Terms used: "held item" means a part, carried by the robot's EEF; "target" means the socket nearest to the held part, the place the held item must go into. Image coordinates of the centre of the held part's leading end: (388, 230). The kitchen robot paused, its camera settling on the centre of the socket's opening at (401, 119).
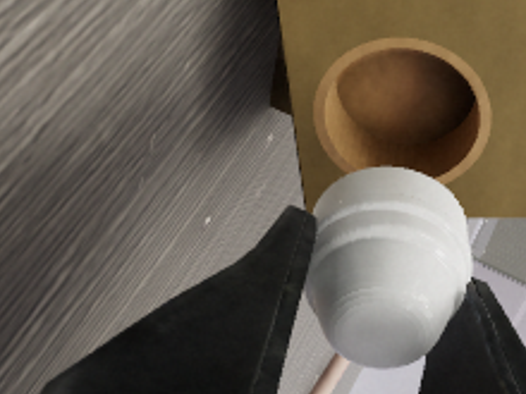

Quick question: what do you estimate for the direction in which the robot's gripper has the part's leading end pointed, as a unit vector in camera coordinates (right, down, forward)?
[0.04, -0.48, 0.88]
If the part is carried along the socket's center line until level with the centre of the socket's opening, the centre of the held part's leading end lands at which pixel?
(396, 168)
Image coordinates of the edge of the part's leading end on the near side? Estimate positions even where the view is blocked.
(397, 166)
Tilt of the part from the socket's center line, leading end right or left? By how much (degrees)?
Left, 1.3 degrees
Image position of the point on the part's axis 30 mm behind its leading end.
(379, 335)
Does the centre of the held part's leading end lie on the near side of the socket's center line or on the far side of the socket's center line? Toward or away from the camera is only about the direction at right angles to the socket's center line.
Far side
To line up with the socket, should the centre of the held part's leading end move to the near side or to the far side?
Near side
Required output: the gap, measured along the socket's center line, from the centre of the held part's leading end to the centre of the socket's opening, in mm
24.0 mm
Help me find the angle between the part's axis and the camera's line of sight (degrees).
39.2 degrees
